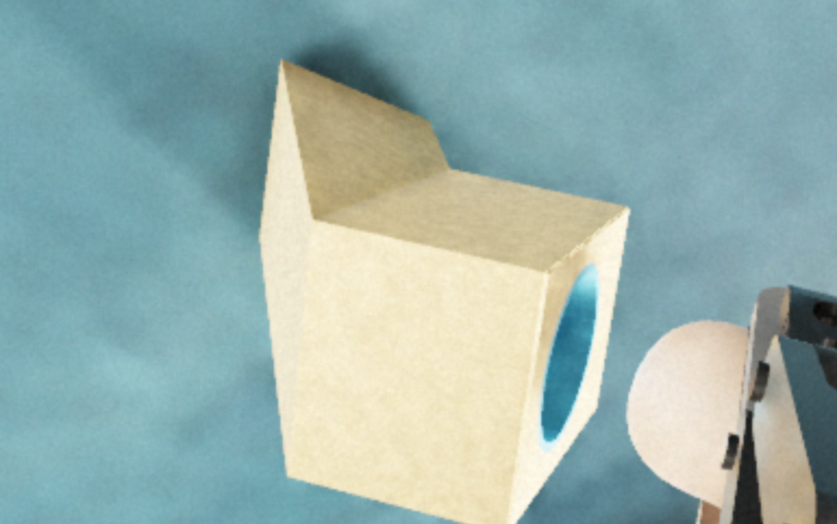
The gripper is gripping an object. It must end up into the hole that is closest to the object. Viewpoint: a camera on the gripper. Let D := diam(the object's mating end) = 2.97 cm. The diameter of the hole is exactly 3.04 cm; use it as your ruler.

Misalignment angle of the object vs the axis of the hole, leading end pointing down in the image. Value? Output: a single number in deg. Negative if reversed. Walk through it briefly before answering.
Leading end at (639, 374)
10 mm back along its center line: (690, 397)
If it were straight, that would be at (693, 387)
The difference has a component of 10.4 px down in the image
At about 5.76 px/mm, that's 10.4 / 5.76 = 1.8 mm
Its back end leans asin(1.8 / 10) = 10° that way, so its leading end points up in the image
Answer: -10
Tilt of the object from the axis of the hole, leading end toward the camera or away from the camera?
away
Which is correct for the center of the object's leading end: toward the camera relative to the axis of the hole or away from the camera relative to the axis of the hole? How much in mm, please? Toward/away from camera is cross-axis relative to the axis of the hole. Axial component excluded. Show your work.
Leading end at (639, 374), hole at (570, 357)
Gap along the axis ≈ 12.3 mm
Pushed straight in, it lands at (573, 358)
Its miss has a component of 2.9 px away from the camera
Scale that way ≈ 1.2 px/mm
Offset = 2.9 / 1.2 = 2.4 mm
Answer: away, 2.4 mm
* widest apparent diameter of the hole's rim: 174 px
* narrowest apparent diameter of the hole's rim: 37 px
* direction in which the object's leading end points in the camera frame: [-0.91, -0.36, 0.22]
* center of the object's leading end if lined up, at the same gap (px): (637, 372)
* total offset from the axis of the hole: 2.4 mm
